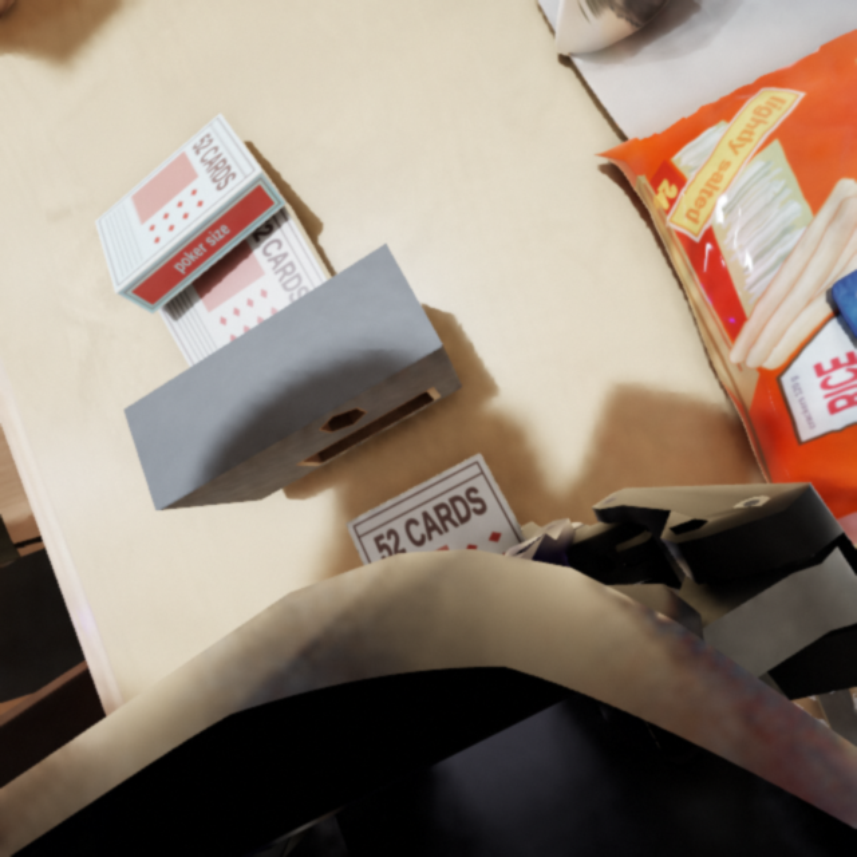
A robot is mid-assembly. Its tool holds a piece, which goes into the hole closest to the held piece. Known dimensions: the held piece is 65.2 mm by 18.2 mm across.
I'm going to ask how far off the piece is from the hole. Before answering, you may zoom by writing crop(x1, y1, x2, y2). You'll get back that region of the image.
crop(150, 250, 490, 590)
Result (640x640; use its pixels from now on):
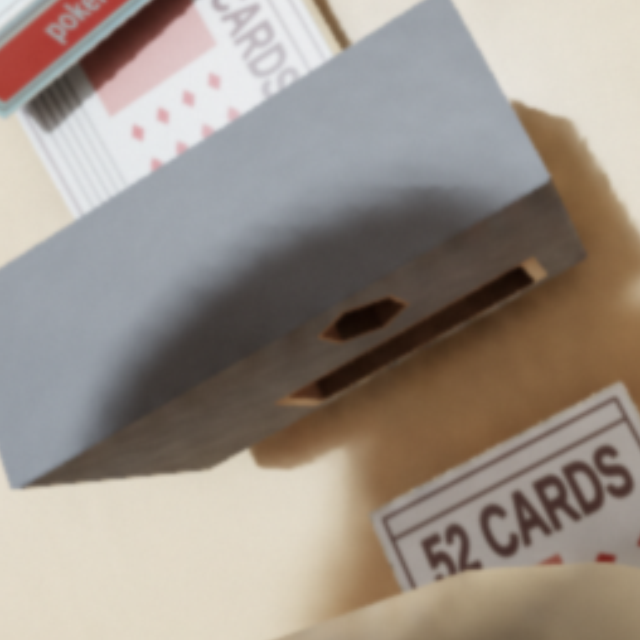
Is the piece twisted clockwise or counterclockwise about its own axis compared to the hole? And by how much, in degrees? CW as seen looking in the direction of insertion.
6° clockwise
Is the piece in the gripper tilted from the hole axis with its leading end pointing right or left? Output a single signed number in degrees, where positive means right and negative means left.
0
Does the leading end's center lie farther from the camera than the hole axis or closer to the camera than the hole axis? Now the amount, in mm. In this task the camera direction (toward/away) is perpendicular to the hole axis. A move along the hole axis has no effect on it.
Can't tell exactly from this view: probably between 6.0 mm closer and 4.0 mm farther. I'd look again from closer, or from another side.
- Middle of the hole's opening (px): (415, 337)
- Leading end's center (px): (498, 447)
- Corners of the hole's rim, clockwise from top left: (286, 397), (520, 264), (535, 281), (324, 400)
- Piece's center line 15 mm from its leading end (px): (527, 505)
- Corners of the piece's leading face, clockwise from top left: (365, 513), (621, 380), (618, 387), (390, 506)
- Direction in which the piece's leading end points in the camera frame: [-0.45, -0.87, 0.19]
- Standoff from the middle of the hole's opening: 34.3 mm
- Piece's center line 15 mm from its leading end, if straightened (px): (527, 505)
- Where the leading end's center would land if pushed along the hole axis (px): (438, 323)
